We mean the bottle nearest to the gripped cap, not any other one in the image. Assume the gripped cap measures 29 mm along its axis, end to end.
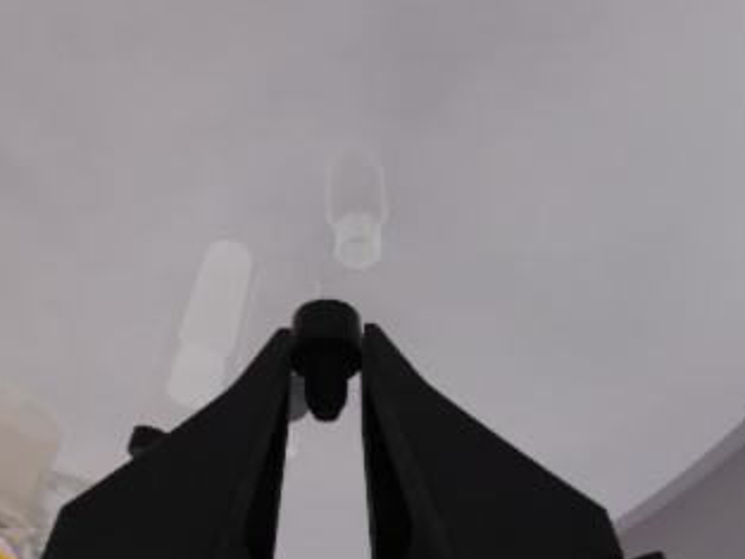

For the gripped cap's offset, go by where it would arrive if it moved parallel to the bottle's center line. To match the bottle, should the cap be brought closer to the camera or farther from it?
Closer

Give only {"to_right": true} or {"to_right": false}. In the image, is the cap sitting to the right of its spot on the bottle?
{"to_right": false}

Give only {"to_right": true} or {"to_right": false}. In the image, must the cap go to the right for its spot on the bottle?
{"to_right": true}

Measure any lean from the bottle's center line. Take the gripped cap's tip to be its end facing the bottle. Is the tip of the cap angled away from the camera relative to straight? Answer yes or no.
yes

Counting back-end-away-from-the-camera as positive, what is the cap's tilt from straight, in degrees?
-3.1 degrees
